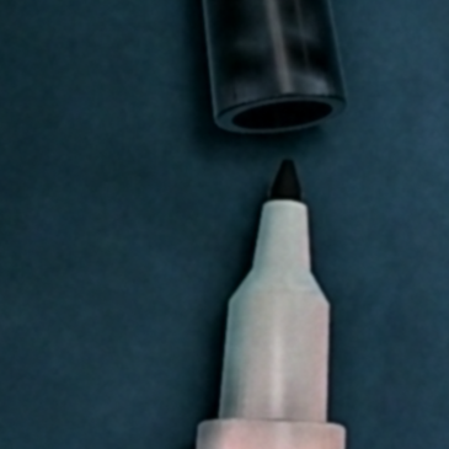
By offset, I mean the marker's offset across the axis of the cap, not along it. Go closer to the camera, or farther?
Closer.

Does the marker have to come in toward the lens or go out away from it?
in

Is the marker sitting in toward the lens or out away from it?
out

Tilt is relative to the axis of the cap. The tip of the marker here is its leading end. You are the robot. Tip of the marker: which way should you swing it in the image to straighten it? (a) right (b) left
b

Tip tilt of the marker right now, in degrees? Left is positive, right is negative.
-10.3°

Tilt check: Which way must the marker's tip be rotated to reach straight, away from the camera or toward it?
The tip must be rotated 9.5° toward the camera.

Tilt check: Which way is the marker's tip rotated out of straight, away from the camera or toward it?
The tip is rotated 9.5° away from the camera.
